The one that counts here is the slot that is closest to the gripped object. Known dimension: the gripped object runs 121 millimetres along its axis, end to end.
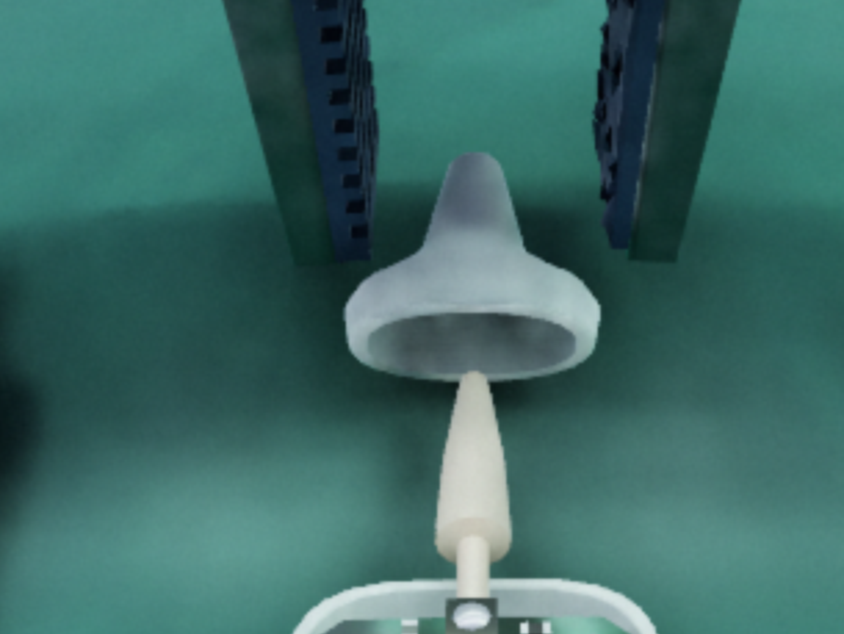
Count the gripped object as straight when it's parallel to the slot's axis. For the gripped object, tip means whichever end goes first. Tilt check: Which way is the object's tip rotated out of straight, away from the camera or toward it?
The tip is rotated 8° away from the camera.

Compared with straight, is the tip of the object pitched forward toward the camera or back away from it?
The tip is pitched back away from the camera.

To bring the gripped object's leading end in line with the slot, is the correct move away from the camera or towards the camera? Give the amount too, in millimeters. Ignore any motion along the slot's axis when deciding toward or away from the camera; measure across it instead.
towards, 2 mm

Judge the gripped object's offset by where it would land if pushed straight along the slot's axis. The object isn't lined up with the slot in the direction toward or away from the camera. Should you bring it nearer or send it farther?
Nearer

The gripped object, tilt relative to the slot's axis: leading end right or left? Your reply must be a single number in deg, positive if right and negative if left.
0
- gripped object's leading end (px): [473, 381]
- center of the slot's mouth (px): [471, 343]
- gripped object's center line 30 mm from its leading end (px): [472, 586]
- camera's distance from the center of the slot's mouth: 12.1 cm
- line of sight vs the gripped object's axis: 36°
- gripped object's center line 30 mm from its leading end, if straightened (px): [469, 617]
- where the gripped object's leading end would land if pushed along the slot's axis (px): [474, 358]
